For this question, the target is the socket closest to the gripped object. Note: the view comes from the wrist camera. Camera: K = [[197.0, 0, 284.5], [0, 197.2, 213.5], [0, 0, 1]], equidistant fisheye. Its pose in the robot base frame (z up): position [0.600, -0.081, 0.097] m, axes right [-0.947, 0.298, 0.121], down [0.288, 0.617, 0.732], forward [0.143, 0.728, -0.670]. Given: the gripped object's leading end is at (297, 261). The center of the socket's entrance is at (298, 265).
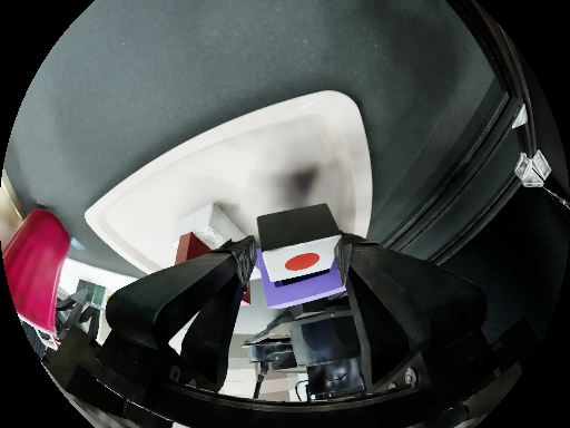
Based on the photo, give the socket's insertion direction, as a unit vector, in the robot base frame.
[0.00, 0.98, -0.21]
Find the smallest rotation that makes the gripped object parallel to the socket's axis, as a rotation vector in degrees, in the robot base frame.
[-11, 3, 13]
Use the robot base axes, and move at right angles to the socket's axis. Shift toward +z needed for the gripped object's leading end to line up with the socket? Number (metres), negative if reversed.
0.000
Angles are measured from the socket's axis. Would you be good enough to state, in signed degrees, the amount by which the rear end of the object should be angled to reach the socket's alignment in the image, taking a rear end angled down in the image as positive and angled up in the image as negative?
+13°
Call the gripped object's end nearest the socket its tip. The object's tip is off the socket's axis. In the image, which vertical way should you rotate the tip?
Up
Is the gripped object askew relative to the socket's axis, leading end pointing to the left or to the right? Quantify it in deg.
11 deg left
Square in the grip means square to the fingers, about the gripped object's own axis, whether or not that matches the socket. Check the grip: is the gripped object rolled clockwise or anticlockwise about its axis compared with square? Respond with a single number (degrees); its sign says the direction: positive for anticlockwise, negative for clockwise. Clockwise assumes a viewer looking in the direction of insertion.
13
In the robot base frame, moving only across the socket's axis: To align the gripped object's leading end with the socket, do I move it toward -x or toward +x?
+x
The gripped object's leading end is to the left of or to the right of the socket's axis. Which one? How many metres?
0.002 m right
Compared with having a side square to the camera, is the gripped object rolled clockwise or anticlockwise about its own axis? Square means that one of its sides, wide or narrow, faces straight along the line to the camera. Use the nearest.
anticlockwise
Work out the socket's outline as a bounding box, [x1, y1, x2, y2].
[269, 242, 330, 288]
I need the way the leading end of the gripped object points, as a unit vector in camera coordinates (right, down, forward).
[0.07, 0.65, 0.76]
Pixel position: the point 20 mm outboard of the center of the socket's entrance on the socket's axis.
(291, 258)
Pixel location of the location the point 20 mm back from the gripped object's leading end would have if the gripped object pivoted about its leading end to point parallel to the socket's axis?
(289, 252)
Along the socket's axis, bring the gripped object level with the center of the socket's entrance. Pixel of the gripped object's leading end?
(301, 265)
